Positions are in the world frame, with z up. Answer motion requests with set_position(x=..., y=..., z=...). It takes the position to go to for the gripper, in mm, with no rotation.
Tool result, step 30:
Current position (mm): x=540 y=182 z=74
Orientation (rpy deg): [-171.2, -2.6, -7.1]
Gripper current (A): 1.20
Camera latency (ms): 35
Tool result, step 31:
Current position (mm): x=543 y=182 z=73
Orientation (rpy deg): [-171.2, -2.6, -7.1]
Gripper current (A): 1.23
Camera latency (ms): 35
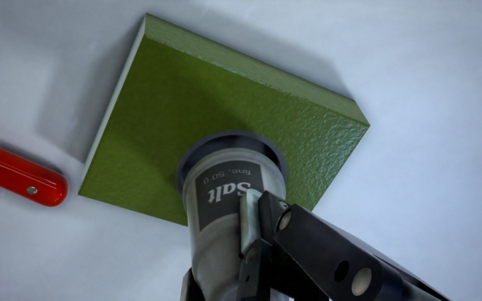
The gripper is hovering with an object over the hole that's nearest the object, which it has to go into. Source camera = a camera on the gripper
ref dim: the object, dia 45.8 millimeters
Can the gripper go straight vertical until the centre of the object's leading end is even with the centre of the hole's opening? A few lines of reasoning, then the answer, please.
Now at x=543 y=182 z=73
Move by x=0 y=0 z=-11
x: 543 + 0 = 543
y: 182 + 0 = 182
z: 73 - 11 = 62
=> set_position(x=543, y=182, z=62)

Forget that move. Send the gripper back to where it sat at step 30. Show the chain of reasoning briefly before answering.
Now at x=543 y=182 z=73
Move by x=-3 y=0 z=1
x: 543 - 3 = 540
y: 182 + 0 = 182
z: 73 + 1 = 74
=> set_position(x=540, y=182, z=74)

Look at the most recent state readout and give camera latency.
35 ms

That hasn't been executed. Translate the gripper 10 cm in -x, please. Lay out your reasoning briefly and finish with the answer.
Now at x=543 y=182 z=73
Move by x=-100 y=0 z=0
x: 543 - 100 = 443
y: 182 + 0 = 182
z: 73 + 0 = 73
=> set_position(x=443, y=182, z=73)
